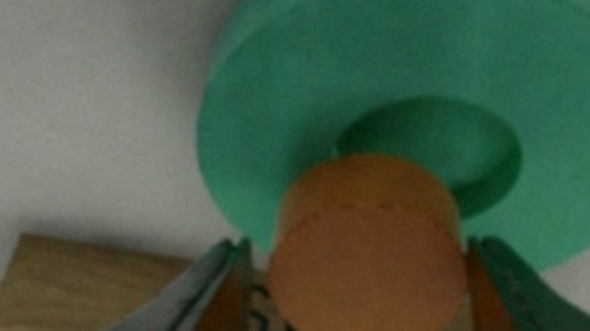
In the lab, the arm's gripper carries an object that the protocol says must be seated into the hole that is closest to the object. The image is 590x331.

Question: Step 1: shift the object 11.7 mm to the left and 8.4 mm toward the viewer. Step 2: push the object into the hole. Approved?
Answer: No. That move goes the wrong way. Tilt the object's rear end 11° away from the viewer, pivoting on its leading end. Move the object 11.7 mm to the right and 8.4 mm toward the viewer. Then slide it straight in.
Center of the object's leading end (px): (367, 227)
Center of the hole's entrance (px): (426, 166)
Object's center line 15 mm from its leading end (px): (367, 283)
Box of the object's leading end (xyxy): [276, 152, 460, 294]
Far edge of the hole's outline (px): (425, 225)
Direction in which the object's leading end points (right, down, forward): [0.01, -0.48, 0.88]
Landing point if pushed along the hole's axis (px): (368, 195)
